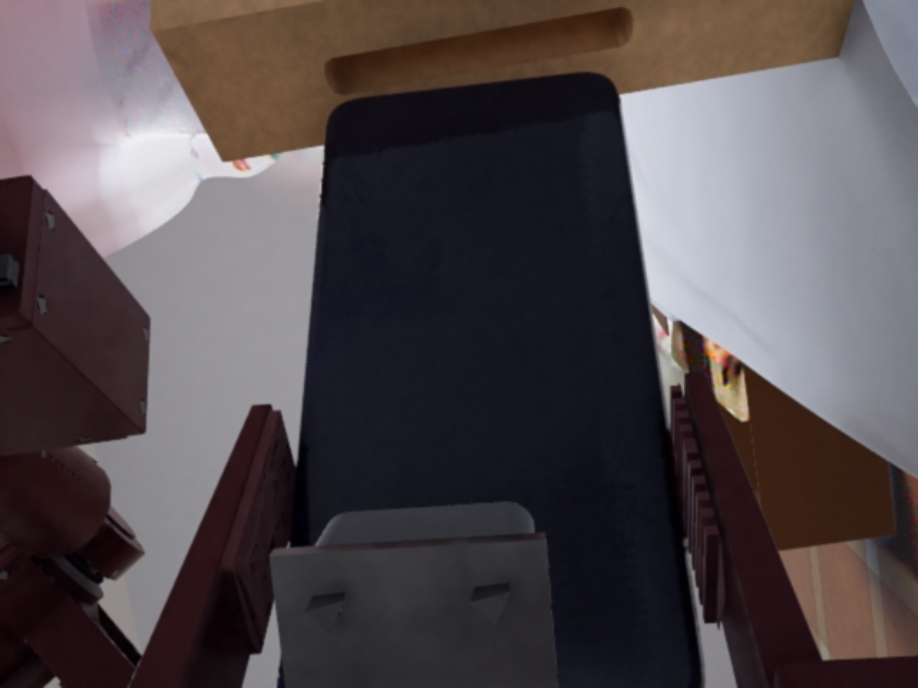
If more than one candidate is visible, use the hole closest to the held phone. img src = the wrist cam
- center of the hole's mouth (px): (478, 52)
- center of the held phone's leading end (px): (470, 91)
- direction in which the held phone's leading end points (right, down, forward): [-0.01, -0.83, 0.56]
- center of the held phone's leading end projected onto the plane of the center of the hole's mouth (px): (465, 61)
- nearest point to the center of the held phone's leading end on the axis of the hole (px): (482, 82)
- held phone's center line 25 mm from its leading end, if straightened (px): (481, 169)

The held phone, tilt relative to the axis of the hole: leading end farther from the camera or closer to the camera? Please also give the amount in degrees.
7 degrees farther

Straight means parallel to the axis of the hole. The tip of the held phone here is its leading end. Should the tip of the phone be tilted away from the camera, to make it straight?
No

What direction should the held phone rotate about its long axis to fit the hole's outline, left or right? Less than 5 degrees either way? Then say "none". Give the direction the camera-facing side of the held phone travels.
none

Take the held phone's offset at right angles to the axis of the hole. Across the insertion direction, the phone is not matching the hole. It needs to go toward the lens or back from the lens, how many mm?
Toward the lens, 2.5 mm.

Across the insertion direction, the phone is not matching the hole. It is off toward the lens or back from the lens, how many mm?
Back from the lens, 2.5 mm.

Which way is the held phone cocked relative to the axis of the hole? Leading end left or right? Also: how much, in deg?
5 degrees right

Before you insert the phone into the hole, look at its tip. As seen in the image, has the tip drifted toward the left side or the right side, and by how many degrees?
The right side, 5 degrees

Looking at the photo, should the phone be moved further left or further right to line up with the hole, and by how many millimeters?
Further right, 3.6 mm

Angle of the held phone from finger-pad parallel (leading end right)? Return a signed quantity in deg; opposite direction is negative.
0
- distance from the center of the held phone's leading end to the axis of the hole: 4.4 mm
